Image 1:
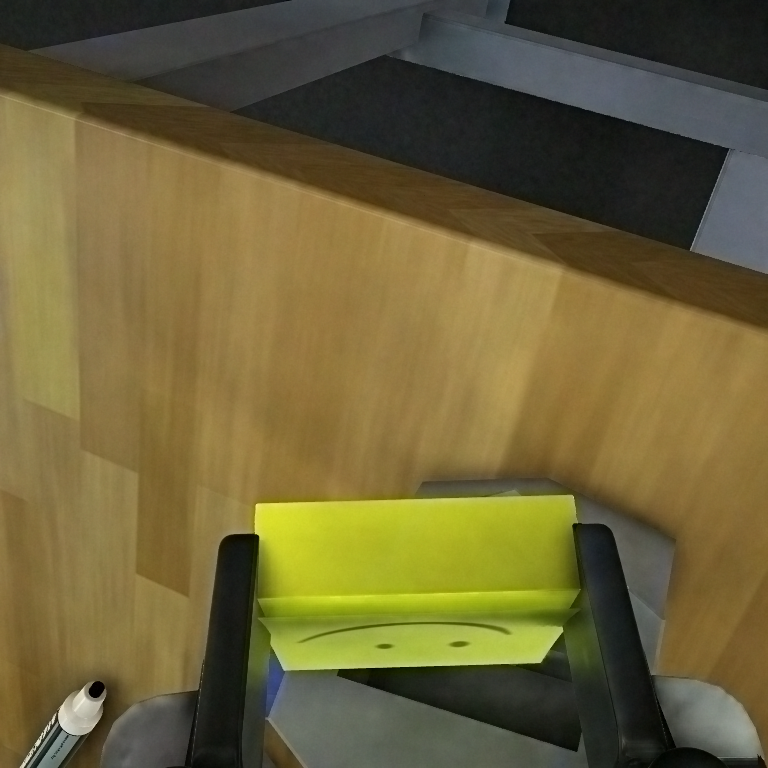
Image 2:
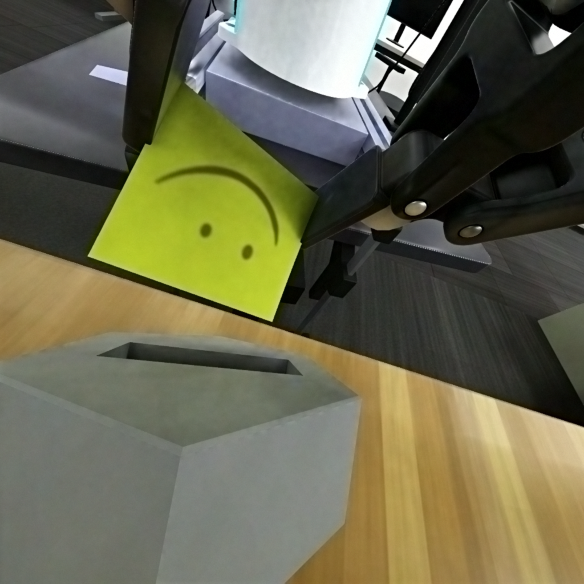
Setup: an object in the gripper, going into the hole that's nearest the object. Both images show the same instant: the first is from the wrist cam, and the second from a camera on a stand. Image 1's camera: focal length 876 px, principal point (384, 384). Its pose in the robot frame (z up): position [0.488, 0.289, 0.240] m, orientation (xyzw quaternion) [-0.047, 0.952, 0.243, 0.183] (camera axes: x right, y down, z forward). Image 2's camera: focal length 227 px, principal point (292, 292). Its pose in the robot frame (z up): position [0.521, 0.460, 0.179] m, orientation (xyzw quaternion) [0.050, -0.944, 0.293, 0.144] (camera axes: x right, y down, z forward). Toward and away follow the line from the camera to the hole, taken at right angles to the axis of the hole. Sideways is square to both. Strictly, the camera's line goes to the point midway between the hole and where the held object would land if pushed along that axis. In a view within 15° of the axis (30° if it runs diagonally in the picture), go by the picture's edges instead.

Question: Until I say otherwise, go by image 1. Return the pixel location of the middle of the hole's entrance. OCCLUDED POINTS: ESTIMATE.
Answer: (463, 669)
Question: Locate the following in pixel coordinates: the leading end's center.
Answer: (410, 626)
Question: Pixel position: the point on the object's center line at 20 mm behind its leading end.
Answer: (412, 598)
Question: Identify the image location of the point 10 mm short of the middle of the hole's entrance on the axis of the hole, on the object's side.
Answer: (457, 657)
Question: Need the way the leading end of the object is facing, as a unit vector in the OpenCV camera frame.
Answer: [0.01, 0.50, 0.86]
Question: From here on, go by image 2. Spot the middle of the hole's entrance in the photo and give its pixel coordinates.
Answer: (213, 358)
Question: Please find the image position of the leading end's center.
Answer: (194, 294)
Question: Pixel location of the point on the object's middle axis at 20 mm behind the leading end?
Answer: (218, 237)
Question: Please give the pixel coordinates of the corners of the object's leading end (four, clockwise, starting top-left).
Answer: (87, 256), (98, 259), (253, 315), (272, 322)
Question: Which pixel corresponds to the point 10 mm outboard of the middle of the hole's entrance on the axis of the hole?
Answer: (219, 326)
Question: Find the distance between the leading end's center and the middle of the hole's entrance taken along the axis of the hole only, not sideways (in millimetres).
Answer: 18.9
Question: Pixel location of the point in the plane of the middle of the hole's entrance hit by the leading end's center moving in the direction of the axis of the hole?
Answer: (182, 353)
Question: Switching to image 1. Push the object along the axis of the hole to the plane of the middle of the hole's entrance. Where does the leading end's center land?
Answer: (424, 651)
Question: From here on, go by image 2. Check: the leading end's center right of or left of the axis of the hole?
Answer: Left
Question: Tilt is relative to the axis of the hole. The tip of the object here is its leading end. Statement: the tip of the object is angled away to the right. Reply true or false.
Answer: false
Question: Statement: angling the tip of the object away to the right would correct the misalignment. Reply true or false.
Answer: true
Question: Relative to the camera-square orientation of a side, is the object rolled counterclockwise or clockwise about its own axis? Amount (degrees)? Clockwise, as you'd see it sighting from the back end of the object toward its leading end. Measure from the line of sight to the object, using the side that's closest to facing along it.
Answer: 12° counterclockwise
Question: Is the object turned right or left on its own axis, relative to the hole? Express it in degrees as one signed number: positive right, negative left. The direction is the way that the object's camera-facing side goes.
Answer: 20
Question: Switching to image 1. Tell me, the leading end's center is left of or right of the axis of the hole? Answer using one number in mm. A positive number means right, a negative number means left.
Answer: -5.7
